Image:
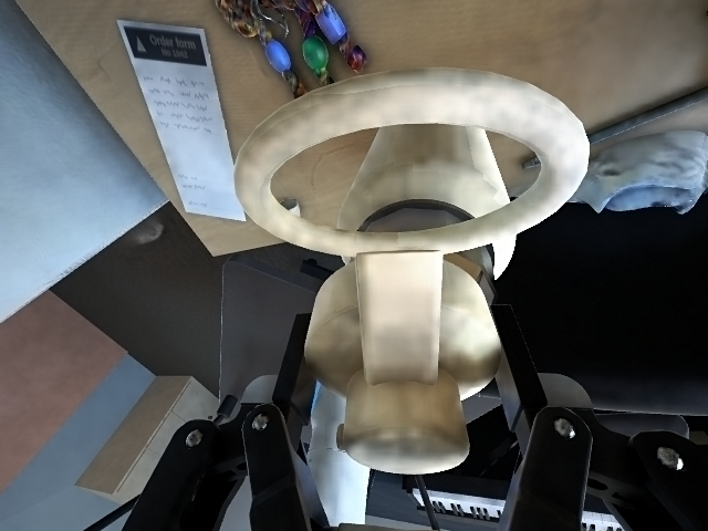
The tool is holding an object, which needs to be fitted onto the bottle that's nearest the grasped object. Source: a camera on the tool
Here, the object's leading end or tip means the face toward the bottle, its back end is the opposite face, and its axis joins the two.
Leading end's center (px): (397, 316)
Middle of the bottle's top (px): (415, 301)
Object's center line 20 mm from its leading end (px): (399, 358)
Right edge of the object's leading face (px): (483, 319)
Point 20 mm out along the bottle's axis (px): (412, 339)
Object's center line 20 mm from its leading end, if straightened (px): (391, 357)
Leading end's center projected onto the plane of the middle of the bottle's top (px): (398, 306)

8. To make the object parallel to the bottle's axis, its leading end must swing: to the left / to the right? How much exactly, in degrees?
8° right

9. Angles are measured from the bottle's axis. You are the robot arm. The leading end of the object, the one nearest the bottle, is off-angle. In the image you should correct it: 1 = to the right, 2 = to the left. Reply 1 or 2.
1

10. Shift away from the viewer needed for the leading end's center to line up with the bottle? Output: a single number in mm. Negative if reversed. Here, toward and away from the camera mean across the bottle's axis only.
-5

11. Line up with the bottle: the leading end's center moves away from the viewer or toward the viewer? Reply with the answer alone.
Toward
